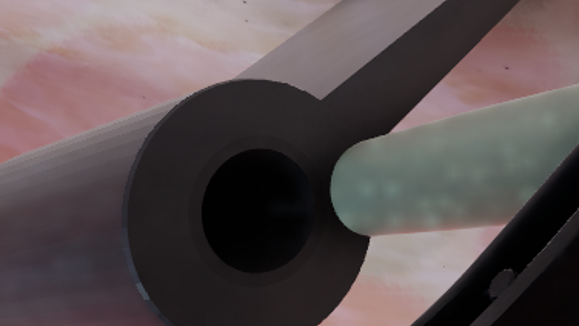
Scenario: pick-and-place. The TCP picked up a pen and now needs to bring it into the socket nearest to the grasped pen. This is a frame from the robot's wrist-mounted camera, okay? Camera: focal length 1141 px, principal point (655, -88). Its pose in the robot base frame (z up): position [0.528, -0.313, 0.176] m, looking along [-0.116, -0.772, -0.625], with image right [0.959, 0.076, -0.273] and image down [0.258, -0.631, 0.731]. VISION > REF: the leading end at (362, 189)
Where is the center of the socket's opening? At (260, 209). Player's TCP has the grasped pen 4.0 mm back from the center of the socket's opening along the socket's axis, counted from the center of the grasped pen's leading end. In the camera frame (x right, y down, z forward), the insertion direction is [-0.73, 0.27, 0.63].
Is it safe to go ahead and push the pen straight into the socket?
Not yet. Tilt the pen's back end 3° closer to the camera, pivoting on its leading end. Move the pen 9.5 mm closer to the camera. Then slide it straight in.
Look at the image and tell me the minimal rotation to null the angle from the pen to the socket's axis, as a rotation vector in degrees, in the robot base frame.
[1, -1, 3]
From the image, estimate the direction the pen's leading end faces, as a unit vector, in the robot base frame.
[-0.73, -0.68, 0.02]
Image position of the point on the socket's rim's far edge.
(314, 198)
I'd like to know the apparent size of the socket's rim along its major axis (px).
125 px
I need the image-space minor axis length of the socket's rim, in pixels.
112 px
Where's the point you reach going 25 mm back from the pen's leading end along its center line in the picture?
(526, 159)
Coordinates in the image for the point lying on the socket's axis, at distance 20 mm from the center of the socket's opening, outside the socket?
(372, 186)
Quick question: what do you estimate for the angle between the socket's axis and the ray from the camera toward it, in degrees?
29°
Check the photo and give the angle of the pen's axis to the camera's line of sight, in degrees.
36°
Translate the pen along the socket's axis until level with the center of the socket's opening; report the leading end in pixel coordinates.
(342, 193)
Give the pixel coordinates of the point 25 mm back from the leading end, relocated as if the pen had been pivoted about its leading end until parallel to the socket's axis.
(516, 157)
